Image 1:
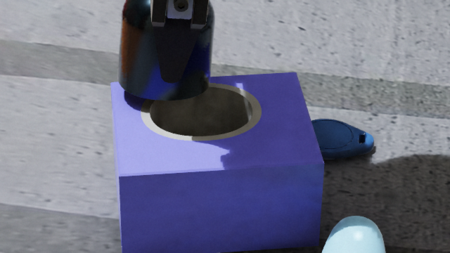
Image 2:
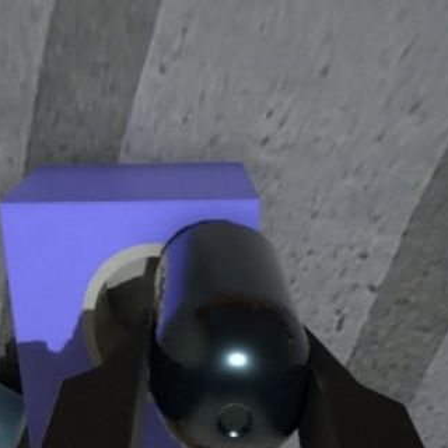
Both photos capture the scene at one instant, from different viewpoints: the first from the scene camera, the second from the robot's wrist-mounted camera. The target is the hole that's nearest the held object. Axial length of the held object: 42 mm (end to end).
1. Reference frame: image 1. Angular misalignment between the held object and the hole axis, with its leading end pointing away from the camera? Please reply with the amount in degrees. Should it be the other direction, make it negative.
0
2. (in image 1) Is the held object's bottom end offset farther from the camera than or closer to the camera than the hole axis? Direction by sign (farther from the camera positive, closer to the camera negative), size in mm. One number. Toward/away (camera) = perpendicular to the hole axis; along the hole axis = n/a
13.9
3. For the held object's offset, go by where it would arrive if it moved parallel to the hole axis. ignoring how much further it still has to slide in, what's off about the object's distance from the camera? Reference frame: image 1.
it's too far
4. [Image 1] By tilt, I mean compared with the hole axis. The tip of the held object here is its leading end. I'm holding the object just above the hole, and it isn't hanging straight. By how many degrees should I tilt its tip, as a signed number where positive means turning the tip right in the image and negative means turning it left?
5°
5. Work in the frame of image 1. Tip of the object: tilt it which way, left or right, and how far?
5° to the right
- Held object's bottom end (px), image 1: [163, 79]
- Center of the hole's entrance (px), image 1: [201, 110]
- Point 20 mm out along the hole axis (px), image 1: [201, 68]
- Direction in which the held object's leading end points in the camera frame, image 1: [-0.09, 0.82, 0.56]
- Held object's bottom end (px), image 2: [219, 291]
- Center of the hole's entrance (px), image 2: [159, 328]
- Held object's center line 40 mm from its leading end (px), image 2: [234, 414]
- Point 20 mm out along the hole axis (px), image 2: [155, 373]
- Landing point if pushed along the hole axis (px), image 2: [217, 280]
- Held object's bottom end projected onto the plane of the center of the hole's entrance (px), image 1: [164, 91]
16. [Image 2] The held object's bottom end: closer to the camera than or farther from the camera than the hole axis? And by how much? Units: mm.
Closer, 13.3 mm
